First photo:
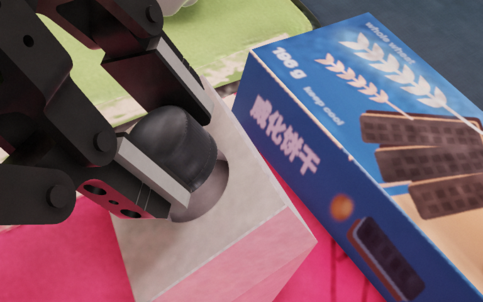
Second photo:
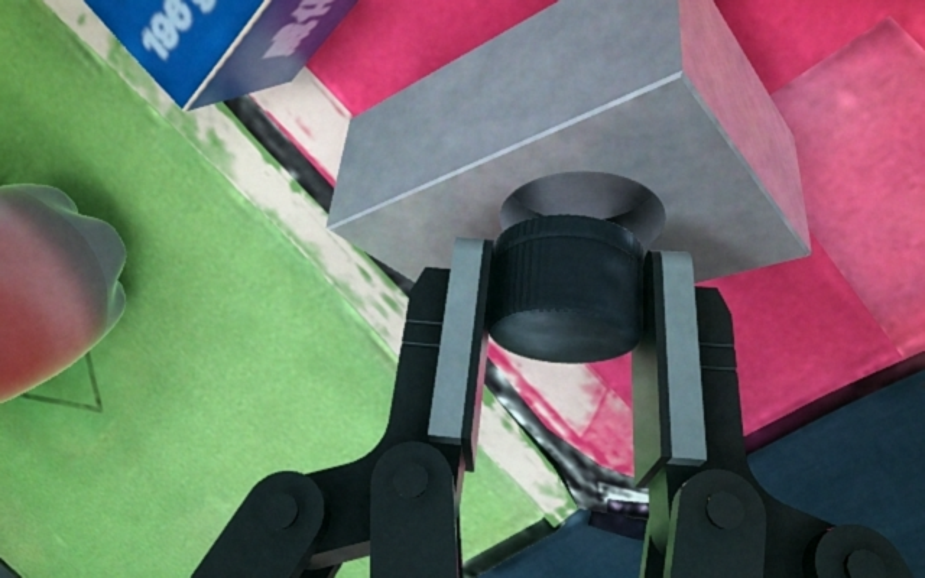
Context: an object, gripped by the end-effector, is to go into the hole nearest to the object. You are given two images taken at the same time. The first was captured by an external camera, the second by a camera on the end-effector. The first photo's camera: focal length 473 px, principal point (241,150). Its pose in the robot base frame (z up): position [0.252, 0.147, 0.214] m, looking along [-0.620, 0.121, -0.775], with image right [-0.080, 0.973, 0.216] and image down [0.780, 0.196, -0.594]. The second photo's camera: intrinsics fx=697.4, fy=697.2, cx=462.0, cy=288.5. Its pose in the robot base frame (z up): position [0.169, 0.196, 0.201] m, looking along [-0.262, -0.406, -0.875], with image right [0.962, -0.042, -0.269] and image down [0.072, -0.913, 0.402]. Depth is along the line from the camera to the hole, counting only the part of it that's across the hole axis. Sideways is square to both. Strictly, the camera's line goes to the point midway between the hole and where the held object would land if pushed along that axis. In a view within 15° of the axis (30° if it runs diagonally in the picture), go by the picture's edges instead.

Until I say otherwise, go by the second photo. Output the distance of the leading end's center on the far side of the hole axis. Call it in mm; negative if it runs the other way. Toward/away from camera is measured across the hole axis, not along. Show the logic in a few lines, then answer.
The second photo: leading end at (567,251), hole at (581,221)
The first photo: leading end at (184,164), hole at (189,182)
Let g be the gap along the axis, d the offset away from the second photo's camera, and s the offset to the right in the second photo
s ≈ -2.4 mm
In the second photo it looks 5.5 mm out along the axis: 0.83 g + 0.55 d + 0.01 s = 5.5
In the first photo it looks -3.2 mm across the axis (down is positive): 0.66 d + 0.76 s = -3.2
Solving: g = 8.0 mm, d = -2.1 mm
So: -2.1
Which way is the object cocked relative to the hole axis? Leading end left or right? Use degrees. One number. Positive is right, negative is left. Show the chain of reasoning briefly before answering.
Leading end at (567,251)
10 mm back along its center line: (565,299)
If it were straight, that would be at (566,297)
The difference has a component of 0.4 px left
At about 5.51 px/mm, that's 0.4 / 5.51 = 0.1 mm
Its rear end leans asin(0.1 / 10) = 1° that way, so its leading end points right
So: 1
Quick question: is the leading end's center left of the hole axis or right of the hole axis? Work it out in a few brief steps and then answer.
Leading end at (567,251), hole at (581,221)
Gap along the axis ≈ 8.1 mm
Pushed straight in, it lands at (568,215)
Its miss has a component of 12.3 px left
Scale that way ≈ 5.16 px/mm
Offset = 12.3 / 5.16 = 2.4 mm
So: left
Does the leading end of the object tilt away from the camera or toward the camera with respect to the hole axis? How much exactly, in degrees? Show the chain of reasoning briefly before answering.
Leading end at (567,251)
10 mm back along its center line: (565,299)
If it were straight, that would be at (566,297)
The difference has a component of 1.3 px away from the camera
At about 2.51 px/mm, that's 1.3 / 2.51 = 0.5 mm
Its rear end leans asin(0.5 / 10) = 3° that way, so its leading end points toward the camera
So: 3 degrees toward
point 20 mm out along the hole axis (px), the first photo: (159,154)
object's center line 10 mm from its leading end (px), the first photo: (167,150)
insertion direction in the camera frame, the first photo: [0.43, 0.52, 0.74]
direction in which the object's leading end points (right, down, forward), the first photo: [0.48, 0.51, 0.71]
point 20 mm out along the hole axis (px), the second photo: (578,312)
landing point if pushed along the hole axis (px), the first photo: (195,175)
